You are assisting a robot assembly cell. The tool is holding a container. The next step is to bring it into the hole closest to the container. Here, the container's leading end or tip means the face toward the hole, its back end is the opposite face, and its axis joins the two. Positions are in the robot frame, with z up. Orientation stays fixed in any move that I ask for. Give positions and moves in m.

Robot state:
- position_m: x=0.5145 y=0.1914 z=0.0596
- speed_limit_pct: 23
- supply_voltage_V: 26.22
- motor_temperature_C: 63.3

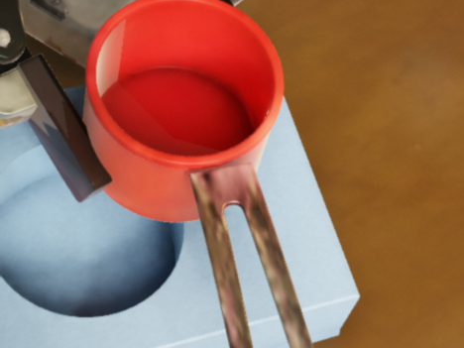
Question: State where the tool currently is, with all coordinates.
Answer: x=0.5145 y=0.1914 z=0.0596

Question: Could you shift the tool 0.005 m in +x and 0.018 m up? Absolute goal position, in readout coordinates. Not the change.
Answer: x=0.5195 y=0.1914 z=0.0776
